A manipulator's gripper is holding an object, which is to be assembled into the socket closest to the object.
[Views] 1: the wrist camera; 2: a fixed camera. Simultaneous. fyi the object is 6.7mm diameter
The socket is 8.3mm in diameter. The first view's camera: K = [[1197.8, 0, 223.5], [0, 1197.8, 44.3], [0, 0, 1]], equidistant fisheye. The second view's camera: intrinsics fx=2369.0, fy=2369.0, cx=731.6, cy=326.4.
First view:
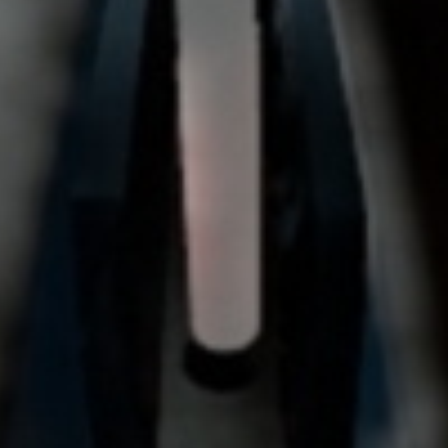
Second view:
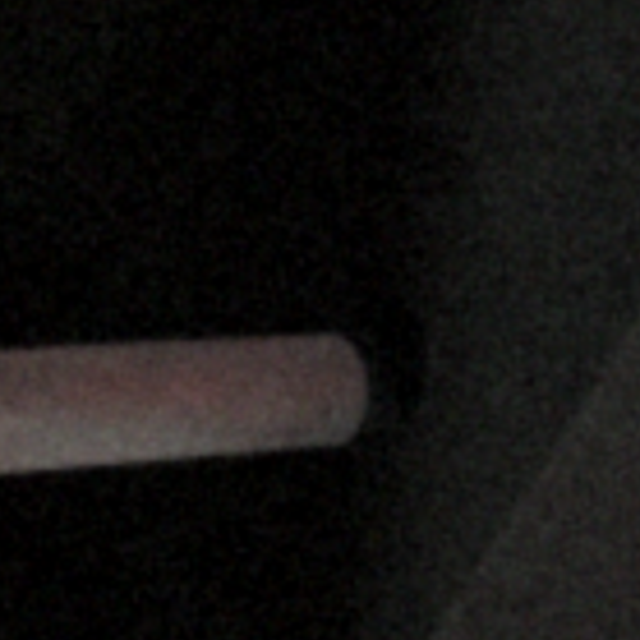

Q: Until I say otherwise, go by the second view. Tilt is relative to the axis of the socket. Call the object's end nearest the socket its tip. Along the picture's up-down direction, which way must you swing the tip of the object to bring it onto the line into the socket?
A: Downward
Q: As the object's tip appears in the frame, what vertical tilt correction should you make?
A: Tip tilted down
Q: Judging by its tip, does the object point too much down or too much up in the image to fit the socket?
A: up
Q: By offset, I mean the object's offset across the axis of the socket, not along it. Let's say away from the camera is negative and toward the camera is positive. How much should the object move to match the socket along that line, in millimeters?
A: +1.5 mm
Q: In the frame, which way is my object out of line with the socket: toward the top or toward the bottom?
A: bottom
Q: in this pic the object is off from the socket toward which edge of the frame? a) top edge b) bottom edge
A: b
